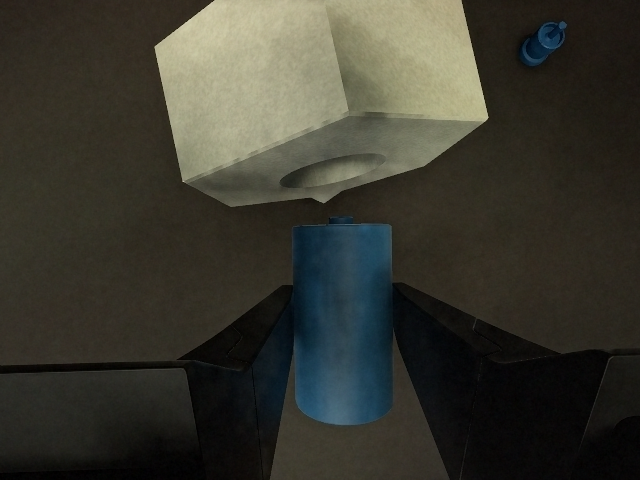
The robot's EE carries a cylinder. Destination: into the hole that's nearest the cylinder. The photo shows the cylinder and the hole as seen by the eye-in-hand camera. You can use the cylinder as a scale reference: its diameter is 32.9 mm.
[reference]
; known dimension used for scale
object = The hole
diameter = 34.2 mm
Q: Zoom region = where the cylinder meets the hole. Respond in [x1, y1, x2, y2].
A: [160, 60, 490, 390]
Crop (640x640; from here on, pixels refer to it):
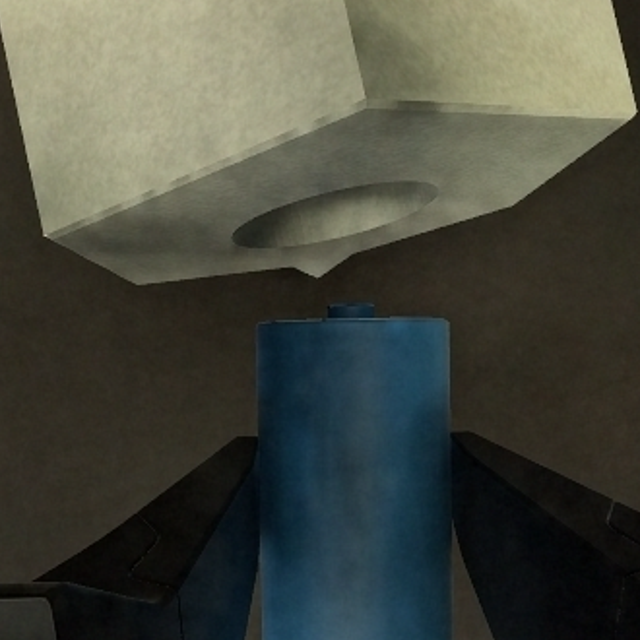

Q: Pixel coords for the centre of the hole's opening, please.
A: (334, 218)

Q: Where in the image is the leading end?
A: (350, 304)

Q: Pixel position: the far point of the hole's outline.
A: (338, 237)

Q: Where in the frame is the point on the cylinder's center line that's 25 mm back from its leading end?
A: (353, 448)

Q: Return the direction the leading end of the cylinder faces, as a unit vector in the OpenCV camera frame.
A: [-0.02, -1.00, -0.02]

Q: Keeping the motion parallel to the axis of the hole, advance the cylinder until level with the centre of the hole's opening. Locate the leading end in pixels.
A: (333, 226)

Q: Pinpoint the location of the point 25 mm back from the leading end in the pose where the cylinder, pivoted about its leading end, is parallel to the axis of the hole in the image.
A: (381, 446)

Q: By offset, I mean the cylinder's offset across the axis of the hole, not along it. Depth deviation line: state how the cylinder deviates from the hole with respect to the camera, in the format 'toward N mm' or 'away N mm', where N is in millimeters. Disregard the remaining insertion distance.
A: away 6 mm

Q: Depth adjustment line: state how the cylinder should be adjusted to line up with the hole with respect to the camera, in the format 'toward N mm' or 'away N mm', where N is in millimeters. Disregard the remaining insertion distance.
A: toward 6 mm

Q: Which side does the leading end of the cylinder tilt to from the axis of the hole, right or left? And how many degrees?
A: 11° right

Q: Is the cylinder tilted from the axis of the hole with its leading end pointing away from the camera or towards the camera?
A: towards

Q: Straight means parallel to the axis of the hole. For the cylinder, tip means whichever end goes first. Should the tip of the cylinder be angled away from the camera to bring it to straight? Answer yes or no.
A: yes
